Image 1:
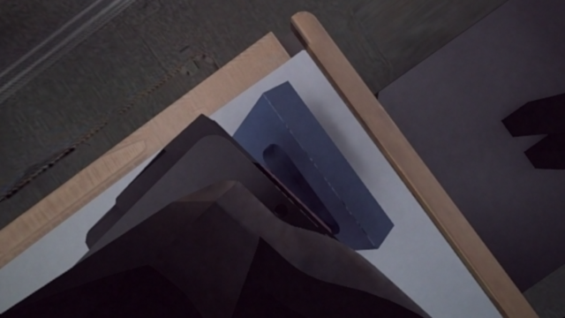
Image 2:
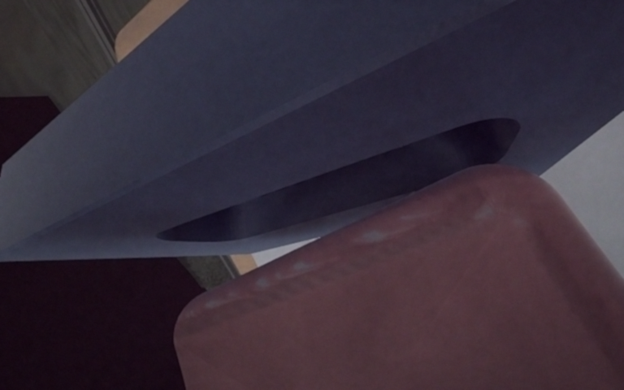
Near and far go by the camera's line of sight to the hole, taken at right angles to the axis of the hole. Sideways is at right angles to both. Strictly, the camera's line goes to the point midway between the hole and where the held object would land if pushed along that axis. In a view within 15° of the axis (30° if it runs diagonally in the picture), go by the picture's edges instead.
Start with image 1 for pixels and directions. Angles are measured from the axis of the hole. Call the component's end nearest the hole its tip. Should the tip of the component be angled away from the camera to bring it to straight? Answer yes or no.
yes
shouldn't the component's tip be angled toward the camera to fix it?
no
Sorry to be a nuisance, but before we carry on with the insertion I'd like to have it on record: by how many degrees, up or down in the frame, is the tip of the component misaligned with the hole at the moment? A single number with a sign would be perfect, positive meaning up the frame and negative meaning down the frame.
+10°
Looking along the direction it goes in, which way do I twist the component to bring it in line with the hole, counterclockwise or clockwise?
Twist it 2° clockwise.
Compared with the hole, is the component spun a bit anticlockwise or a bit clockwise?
anticlockwise
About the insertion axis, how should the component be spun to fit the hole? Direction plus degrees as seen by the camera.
CW 2°
